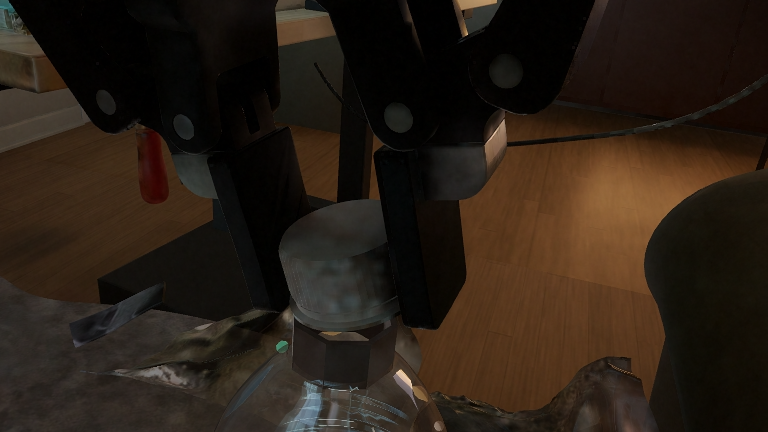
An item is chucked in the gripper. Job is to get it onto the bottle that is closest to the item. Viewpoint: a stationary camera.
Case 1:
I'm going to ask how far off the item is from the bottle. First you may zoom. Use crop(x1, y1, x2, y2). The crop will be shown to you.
crop(200, 150, 430, 380)
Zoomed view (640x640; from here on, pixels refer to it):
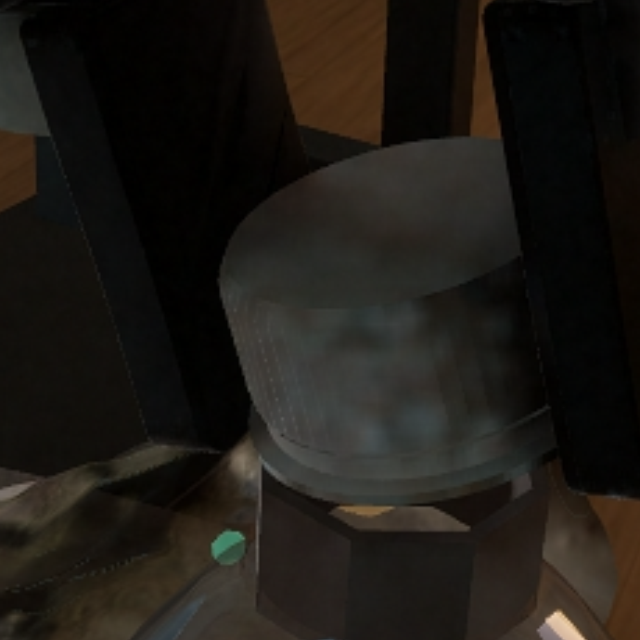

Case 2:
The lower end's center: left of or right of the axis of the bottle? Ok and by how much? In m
0.003 m right

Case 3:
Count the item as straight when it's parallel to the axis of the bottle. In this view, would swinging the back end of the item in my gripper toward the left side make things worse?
Yes

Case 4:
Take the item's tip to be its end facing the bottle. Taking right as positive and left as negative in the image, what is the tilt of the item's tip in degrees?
17°

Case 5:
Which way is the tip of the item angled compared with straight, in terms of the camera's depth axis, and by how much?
Away from the camera, 2°

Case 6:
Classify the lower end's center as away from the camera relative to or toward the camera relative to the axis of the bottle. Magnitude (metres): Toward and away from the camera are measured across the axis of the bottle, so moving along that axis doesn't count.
0.001 m toward

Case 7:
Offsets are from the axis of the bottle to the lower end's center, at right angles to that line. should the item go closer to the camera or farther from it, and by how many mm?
farther from the camera, 1 mm
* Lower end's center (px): [442, 389]
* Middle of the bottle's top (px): [403, 456]
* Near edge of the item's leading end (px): [435, 505]
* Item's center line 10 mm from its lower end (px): [414, 280]
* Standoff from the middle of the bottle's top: 0.007 m
